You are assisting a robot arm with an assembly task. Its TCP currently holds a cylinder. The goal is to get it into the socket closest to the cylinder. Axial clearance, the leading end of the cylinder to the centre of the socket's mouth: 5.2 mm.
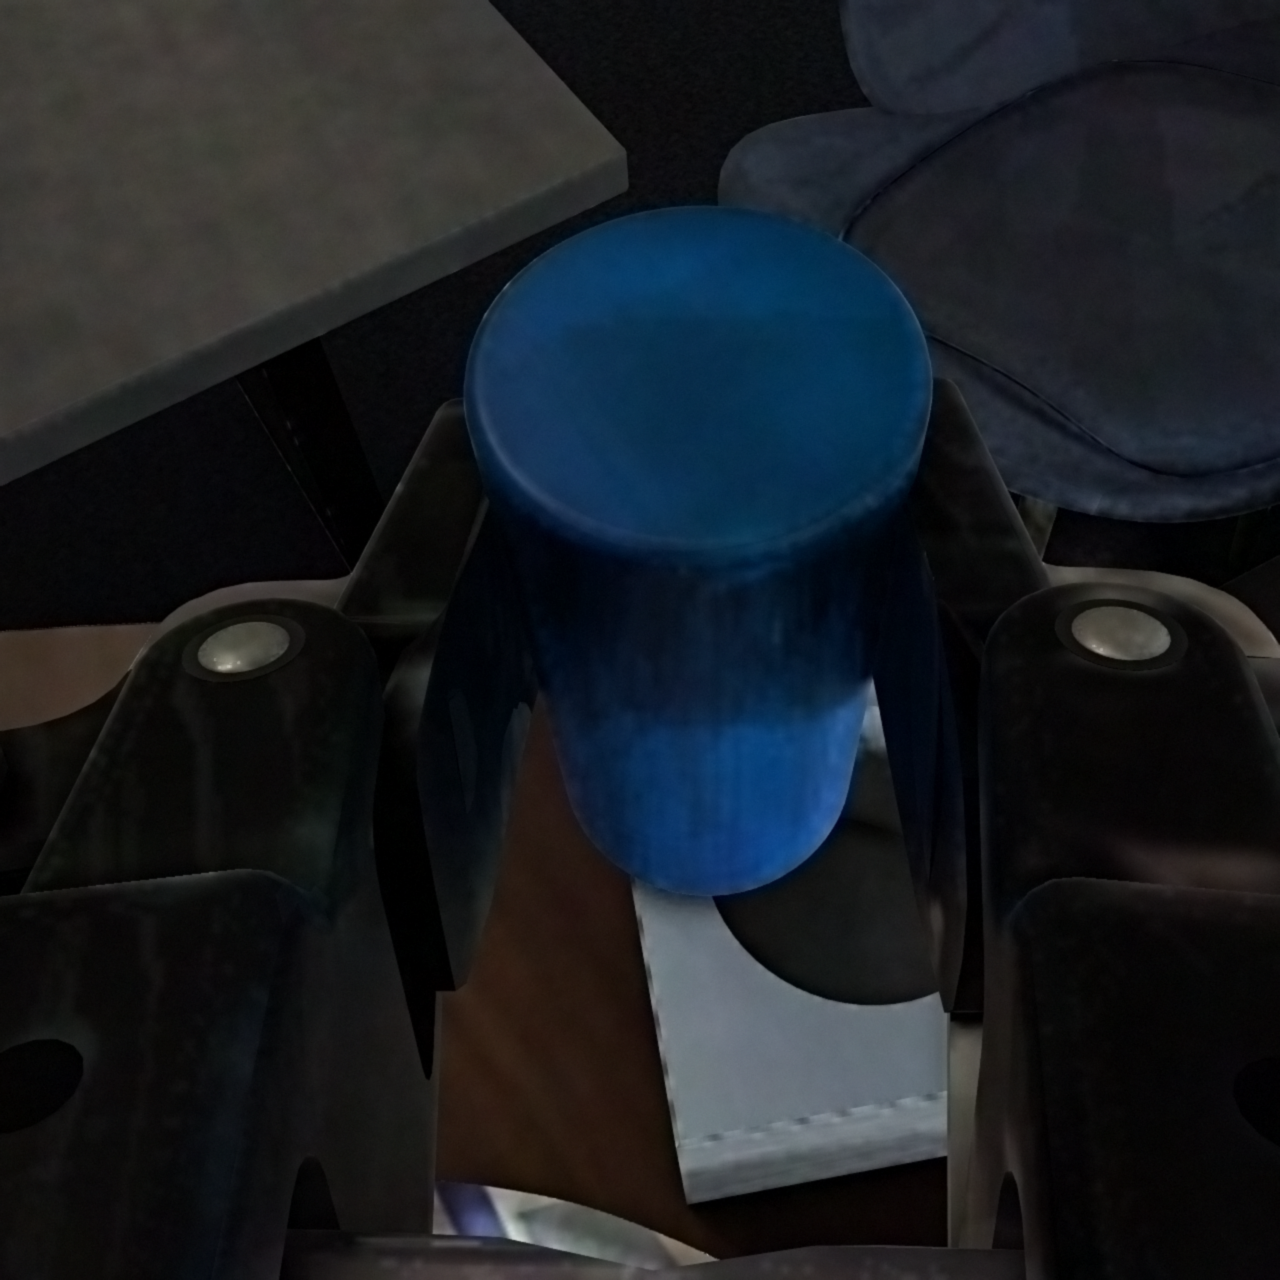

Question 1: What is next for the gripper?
Move the cylinder 17 mm to the right and 5 mm nearer to the camera. Then push it straight in.
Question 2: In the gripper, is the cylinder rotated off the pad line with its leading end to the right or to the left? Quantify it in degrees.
left, 1°
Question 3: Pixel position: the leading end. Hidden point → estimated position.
[706, 761]
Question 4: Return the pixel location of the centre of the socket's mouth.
[860, 845]
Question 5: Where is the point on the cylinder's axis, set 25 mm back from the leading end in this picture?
[702, 640]
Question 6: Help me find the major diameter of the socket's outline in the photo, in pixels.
324 px
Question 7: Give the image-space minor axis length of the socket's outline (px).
295 px
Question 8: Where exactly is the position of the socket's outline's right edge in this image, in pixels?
[1022, 867]
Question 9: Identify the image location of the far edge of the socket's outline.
[872, 704]
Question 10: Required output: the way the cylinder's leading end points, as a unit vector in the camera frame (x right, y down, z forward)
[0.06, 0.49, 0.87]
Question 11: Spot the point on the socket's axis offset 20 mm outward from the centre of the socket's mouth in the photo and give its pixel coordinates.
[882, 767]
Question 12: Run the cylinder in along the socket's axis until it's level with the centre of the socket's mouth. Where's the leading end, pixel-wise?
[706, 781]
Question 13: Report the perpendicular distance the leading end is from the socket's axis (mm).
17 mm
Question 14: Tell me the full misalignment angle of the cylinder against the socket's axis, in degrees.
0°
